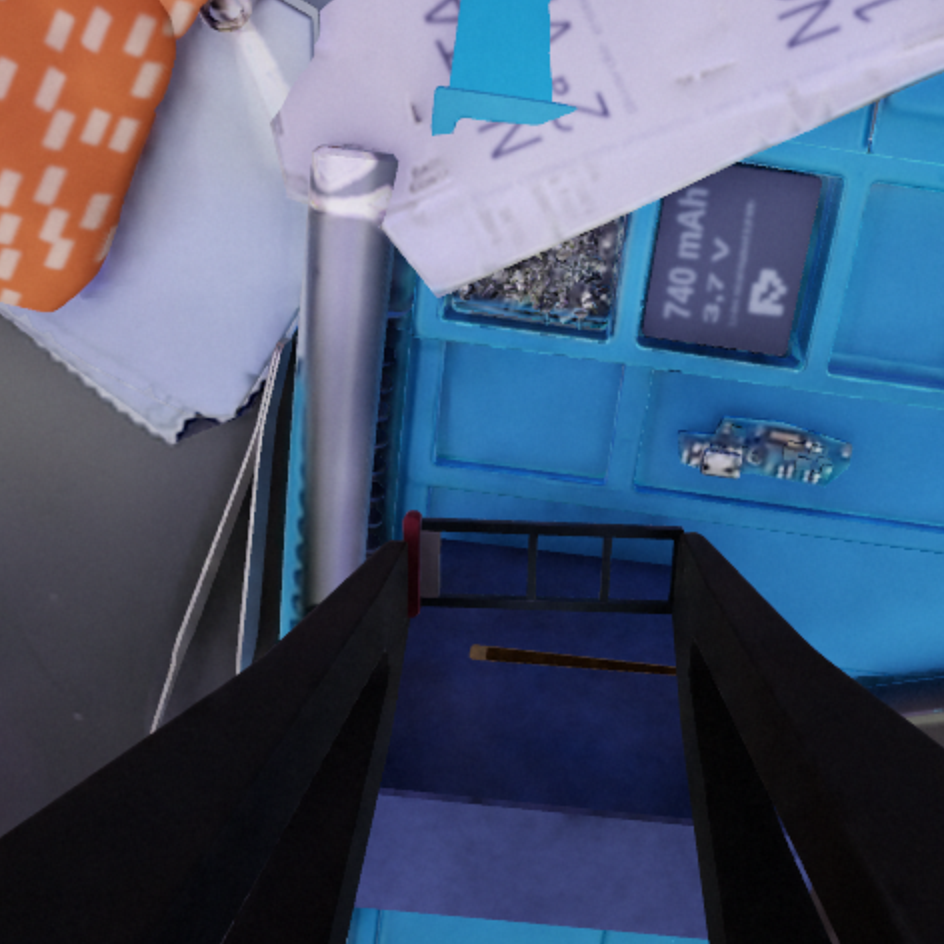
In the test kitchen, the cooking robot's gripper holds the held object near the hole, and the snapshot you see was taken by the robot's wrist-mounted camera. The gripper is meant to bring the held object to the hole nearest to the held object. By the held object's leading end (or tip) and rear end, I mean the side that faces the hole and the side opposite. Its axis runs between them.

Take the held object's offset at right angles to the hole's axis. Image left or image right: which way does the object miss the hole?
Image left
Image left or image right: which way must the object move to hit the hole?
Image right
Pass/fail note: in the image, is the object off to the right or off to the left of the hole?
Off to the left
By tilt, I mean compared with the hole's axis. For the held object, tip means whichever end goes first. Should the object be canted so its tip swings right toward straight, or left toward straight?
Left
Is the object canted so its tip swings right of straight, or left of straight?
Right
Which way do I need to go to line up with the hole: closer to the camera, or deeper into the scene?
Deeper into the scene.
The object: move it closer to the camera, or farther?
Farther
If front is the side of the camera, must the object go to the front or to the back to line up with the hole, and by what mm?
To the back, 23.3 mm.
